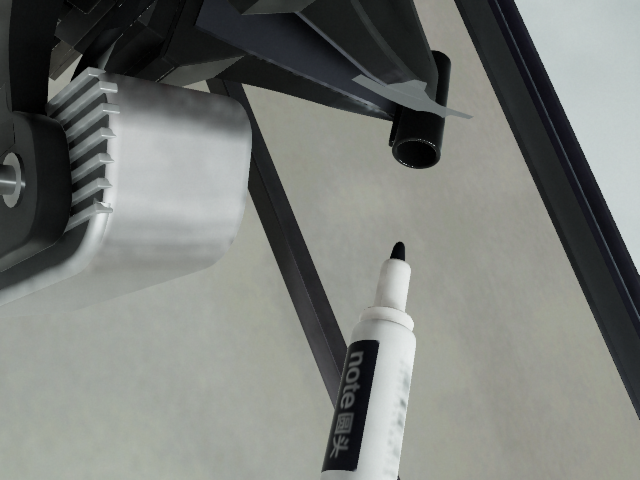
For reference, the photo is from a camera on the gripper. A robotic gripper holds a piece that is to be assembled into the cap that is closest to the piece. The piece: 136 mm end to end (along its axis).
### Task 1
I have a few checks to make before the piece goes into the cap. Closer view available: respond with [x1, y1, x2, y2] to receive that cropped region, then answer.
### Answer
[290, 10, 640, 360]
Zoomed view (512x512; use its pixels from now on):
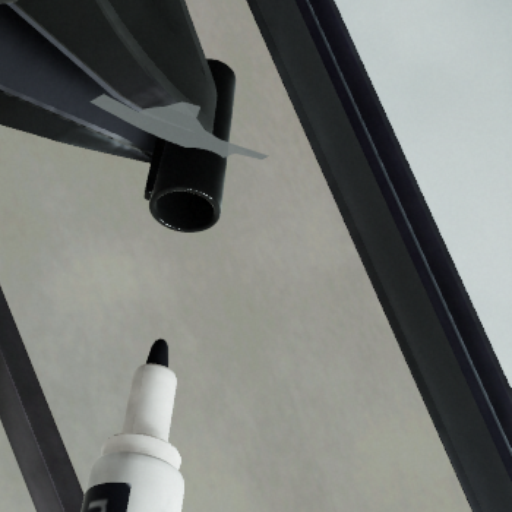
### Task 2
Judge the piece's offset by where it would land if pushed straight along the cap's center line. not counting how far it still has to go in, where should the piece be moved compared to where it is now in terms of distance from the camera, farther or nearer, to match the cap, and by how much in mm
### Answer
farther, 8.4 mm
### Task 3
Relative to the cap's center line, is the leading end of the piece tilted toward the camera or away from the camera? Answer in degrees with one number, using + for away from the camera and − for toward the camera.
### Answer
+6
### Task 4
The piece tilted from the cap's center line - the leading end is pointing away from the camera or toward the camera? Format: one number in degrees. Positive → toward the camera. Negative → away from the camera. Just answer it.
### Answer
-6
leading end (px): [161, 340]
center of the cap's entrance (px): [184, 211]
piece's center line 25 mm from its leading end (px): [139, 466]
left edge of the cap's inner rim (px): [154, 206]
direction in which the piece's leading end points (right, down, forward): [0.21, -0.80, 0.57]
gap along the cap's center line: 34.5 mm
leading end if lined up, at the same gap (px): [155, 362]
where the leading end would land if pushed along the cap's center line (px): [190, 185]
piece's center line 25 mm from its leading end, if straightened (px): [136, 473]
